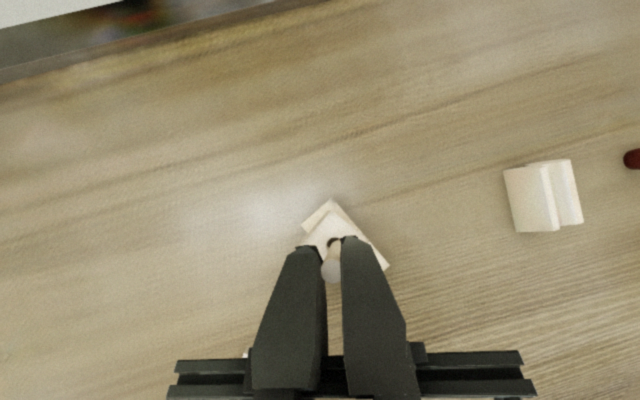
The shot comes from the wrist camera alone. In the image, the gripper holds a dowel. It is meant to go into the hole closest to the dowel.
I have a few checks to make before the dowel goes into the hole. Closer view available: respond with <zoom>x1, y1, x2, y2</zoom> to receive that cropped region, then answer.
<zoom>290, 190, 390, 290</zoom>
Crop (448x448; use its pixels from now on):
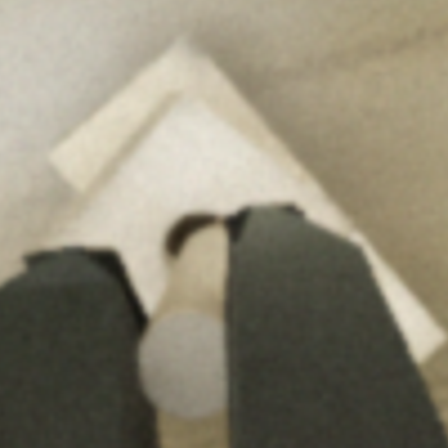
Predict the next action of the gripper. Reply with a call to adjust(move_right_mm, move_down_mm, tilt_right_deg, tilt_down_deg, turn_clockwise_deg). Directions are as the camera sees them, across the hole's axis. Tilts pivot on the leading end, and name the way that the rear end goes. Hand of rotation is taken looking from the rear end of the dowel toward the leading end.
adjust(-1.6, -1.0, 9, -1, 0)
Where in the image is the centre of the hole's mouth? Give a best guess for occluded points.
(201, 249)
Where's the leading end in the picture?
(217, 262)
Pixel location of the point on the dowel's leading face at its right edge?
(254, 263)
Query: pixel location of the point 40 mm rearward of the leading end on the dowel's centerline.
(195, 343)
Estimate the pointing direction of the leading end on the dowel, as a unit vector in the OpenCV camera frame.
[0.12, 0.01, 0.99]
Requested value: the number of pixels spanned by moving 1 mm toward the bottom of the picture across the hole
7.7
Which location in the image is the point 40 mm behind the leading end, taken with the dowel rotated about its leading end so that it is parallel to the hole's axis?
(263, 337)
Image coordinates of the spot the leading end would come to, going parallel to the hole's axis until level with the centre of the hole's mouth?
(213, 256)
